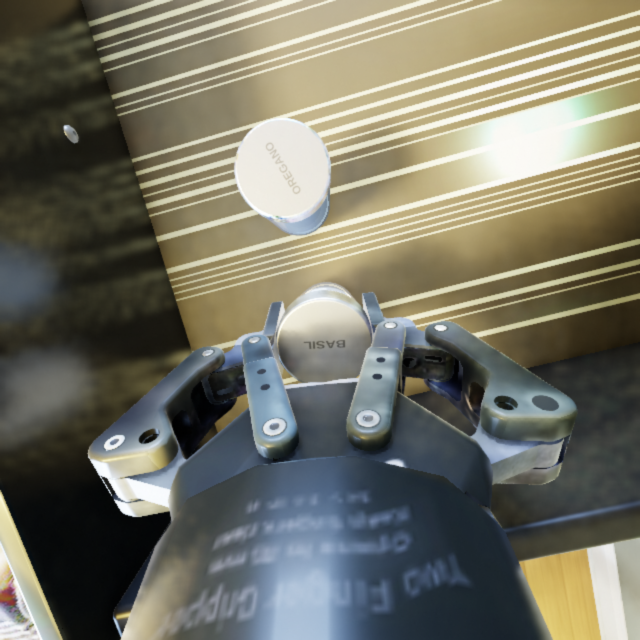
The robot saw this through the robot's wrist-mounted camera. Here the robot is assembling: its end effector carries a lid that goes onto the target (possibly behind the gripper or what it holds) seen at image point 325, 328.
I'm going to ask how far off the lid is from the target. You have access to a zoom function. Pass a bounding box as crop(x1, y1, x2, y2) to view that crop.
crop(230, 270, 400, 440)
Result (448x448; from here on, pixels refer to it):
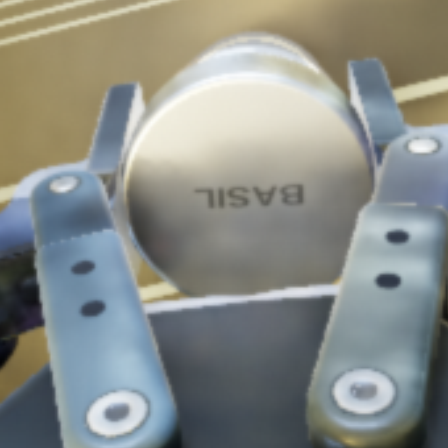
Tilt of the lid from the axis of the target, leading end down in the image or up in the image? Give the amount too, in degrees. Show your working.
Leading end at (250, 168)
10 mm back along its center line: (249, 190)
If it were straight, that would be at (249, 179)
The difference has a component of 11.8 px down in the image
At about 5.68 px/mm, that's 11.8 / 5.68 = 2.1 mm
Its back end leans asin(2.1 / 10) = 12° that way, so its leading end points up in the image
=> Up, 12°
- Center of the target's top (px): (250, 155)
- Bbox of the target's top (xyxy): [146, 50, 355, 256]
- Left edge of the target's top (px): (144, 154)
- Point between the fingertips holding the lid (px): (248, 112)
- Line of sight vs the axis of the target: 10°
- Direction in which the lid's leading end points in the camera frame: [0.03, -0.35, 0.94]
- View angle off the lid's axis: 23°
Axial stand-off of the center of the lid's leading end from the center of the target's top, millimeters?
Can't tell exactly when looking along the axis: about 7 to 26 mm. A look from the side would help.
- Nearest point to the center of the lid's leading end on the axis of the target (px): (249, 168)
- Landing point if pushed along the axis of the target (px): (251, 155)
